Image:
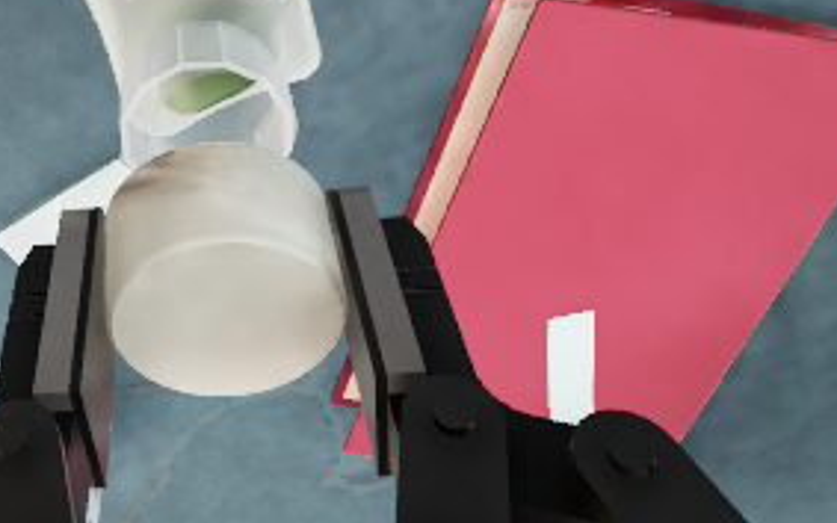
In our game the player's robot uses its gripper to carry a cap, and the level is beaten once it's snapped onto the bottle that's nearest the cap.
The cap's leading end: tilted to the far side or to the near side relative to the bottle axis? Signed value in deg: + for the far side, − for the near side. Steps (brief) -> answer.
If it were straight, the cap would be seen about 40° from end-on
It's seen about 47° from end-on
Its rear end leans 47 - 40 = 7° to the far side, so its leading end points to the near side
=> -7
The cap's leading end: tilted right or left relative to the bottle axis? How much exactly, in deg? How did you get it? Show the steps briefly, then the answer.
Leading end at (216, 226)
20 mm back along its center line: (226, 324)
If it were straight, that would be at (225, 313)
The difference has a component of 0.2 px right
At about 6.51 px/mm, that's 0.2 / 6.51 = 0.0 mm
Its rear end leans asin(0.0 / 20) = 0° that way
=> 0 degrees
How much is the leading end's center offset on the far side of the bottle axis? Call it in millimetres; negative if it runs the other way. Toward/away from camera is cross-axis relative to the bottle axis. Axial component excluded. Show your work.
Leading end at (216, 226), bottle at (206, 135)
Gap along the axis ≈ 17.9 mm
Pushed straight on, it lands at (209, 164)
Its miss has a component of 28.6 px to the far side
Scale that way ≈ 4.39 px/mm
Offset = 28.6 / 4.39 = 6.5 mm
=> 6.5
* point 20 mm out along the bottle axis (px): (214, 204)
